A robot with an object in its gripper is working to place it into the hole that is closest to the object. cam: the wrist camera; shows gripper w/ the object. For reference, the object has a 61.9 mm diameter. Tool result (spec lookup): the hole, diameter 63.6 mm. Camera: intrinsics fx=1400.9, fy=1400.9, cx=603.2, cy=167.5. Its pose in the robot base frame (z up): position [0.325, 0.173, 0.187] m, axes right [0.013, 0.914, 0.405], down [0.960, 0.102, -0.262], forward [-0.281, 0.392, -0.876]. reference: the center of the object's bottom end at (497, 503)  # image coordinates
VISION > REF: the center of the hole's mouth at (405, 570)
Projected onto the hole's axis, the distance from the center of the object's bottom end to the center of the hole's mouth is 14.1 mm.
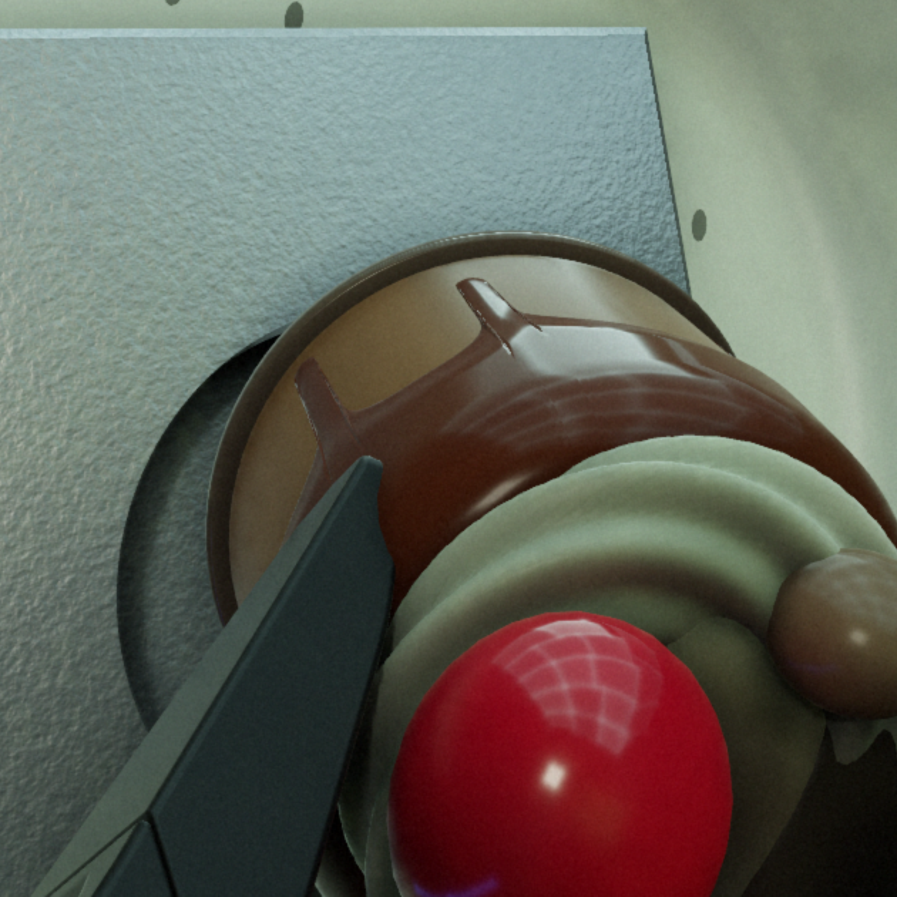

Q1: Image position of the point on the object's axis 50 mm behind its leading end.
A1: (650, 733)
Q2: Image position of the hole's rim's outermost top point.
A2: (389, 298)
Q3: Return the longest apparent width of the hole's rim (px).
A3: 577 px
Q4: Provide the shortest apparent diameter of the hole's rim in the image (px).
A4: 529 px
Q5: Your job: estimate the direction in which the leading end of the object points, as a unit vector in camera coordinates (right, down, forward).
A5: [-0.31, -0.13, 0.94]
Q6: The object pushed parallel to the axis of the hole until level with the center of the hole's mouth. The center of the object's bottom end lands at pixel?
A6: (457, 509)
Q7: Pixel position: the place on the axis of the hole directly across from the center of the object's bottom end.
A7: (442, 569)
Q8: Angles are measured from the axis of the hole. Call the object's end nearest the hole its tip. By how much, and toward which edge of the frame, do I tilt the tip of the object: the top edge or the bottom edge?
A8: 22° toward the bottom edge
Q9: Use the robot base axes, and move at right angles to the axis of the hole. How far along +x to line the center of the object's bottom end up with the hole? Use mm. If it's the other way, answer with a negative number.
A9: +6.9
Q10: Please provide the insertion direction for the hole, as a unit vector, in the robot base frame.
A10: [0.00, 0.00, -1.00]
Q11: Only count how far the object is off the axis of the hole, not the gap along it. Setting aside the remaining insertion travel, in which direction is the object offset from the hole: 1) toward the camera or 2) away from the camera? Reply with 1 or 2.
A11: 2
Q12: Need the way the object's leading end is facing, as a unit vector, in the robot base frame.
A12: [-0.39, 0.08, -0.92]
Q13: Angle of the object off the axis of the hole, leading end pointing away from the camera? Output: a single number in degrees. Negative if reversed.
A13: +7
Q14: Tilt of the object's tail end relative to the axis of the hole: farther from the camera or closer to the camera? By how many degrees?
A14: Closer, 7 deg
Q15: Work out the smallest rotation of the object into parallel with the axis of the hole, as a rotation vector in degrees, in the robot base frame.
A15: [-4, -23, 0]
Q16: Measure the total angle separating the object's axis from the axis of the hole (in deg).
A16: 23 deg
